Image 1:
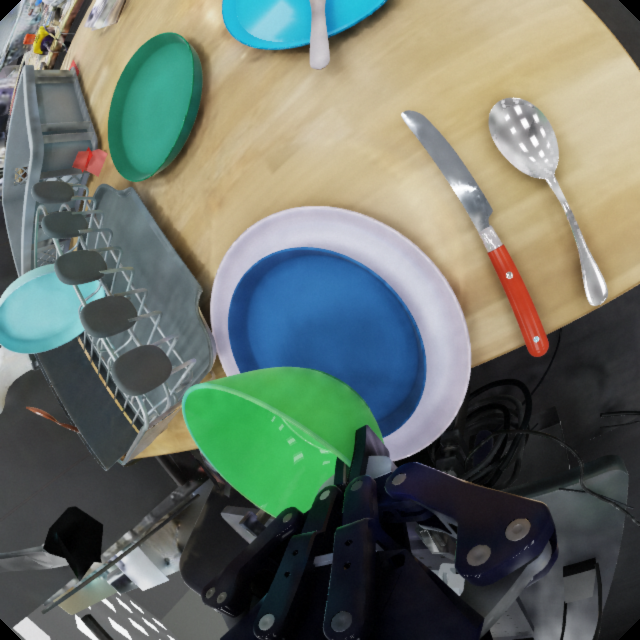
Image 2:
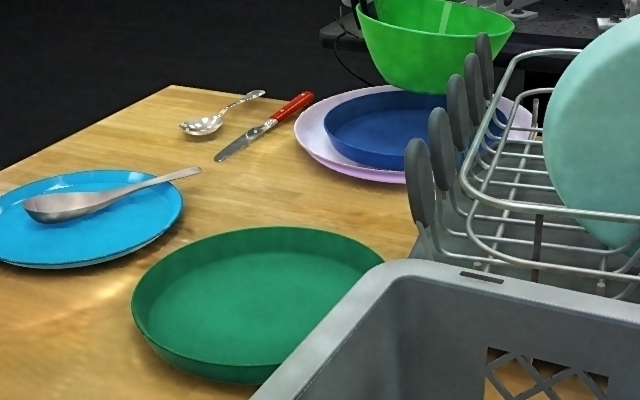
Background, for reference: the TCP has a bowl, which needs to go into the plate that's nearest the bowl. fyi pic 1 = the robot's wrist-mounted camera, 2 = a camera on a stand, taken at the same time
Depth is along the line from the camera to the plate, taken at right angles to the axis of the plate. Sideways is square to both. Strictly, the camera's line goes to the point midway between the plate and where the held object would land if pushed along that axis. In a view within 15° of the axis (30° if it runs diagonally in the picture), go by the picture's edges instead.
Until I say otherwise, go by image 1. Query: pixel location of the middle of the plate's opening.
(313, 360)
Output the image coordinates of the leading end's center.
(322, 413)
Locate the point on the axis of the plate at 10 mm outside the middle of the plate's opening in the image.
(307, 366)
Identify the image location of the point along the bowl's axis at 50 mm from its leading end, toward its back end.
(288, 460)
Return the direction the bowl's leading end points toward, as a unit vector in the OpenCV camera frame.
[0.47, -0.46, 0.75]
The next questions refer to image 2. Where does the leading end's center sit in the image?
(425, 81)
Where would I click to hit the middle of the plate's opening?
(415, 120)
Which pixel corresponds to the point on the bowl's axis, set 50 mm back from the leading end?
(432, 34)
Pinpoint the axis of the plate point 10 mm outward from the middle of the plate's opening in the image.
(415, 110)
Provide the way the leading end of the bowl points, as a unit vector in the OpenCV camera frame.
[-0.09, 0.91, 0.41]
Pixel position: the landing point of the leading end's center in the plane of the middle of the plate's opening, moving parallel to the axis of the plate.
(424, 109)
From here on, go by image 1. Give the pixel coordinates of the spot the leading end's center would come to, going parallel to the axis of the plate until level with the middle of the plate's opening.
(337, 392)
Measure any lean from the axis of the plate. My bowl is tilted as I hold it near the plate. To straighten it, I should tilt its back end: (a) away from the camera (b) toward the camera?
b
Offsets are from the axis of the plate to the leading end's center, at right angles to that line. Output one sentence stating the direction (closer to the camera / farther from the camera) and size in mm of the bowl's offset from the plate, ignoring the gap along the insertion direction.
The bowl is 10 mm farther from the camera.
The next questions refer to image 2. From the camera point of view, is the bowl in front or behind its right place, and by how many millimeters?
Behind, 33 mm
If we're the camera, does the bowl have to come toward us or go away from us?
toward us
